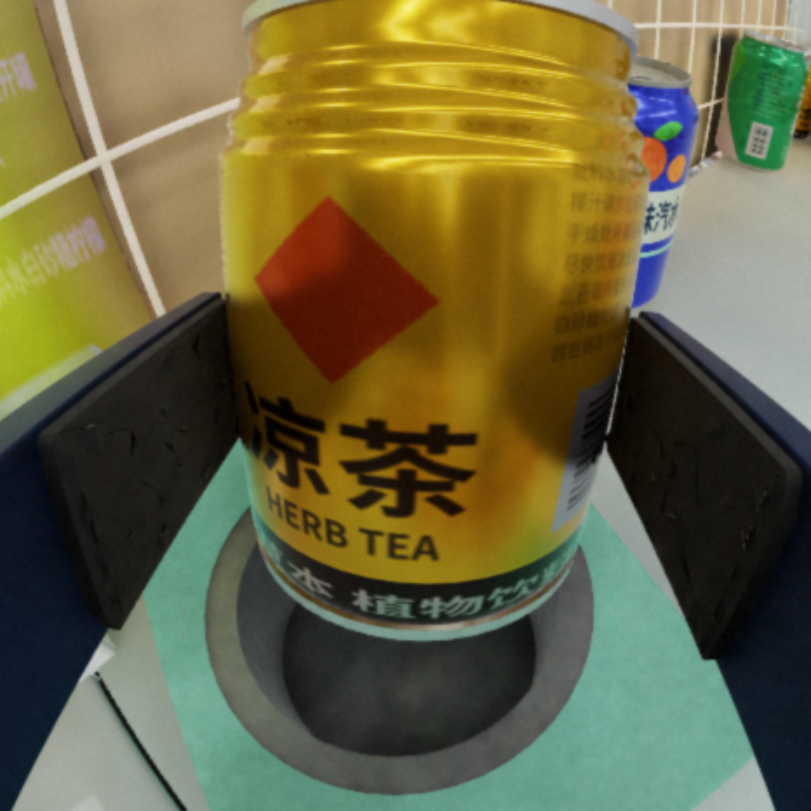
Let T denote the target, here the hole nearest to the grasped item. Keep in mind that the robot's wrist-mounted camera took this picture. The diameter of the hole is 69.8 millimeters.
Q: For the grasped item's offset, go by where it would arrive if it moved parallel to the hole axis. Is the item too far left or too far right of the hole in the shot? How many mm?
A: Right, 7.5 mm
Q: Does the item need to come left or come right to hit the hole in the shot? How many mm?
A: Left, 7.5 mm
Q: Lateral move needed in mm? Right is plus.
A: -7.5 mm
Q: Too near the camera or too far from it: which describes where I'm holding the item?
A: Too far from it.
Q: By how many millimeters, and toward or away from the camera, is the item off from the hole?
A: 10.5 mm away from the camera.
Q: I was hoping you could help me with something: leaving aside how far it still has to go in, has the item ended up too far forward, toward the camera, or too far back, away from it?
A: back
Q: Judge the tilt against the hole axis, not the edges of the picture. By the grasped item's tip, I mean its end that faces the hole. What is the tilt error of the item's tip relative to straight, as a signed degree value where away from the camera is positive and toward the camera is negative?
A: -19°
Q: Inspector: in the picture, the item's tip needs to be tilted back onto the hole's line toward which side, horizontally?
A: Right
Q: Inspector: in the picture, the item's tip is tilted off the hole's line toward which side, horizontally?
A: Left
